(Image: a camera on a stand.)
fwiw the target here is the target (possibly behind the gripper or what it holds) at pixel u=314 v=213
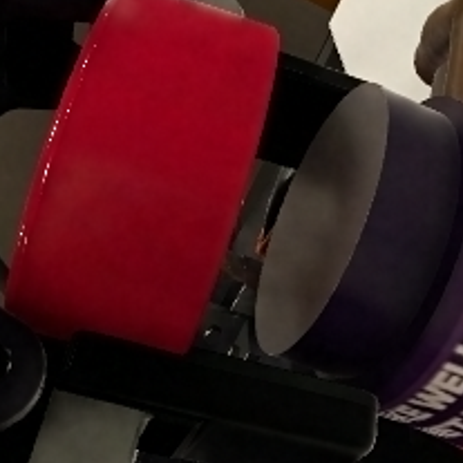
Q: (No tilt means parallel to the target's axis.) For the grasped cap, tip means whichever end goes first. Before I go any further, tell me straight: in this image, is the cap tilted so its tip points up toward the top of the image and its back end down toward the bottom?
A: Yes
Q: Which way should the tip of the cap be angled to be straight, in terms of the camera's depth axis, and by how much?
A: Away from the camera, 3°
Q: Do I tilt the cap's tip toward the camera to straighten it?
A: No.
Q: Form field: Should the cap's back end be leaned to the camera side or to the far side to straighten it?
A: The back end should be leaned 3° to the camera side.
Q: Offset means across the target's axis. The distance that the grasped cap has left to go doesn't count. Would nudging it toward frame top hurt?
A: No
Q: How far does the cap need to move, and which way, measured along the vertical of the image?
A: 3.3 mm toward the top
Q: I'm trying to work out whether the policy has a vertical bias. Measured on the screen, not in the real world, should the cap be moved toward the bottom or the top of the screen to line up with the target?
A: Top
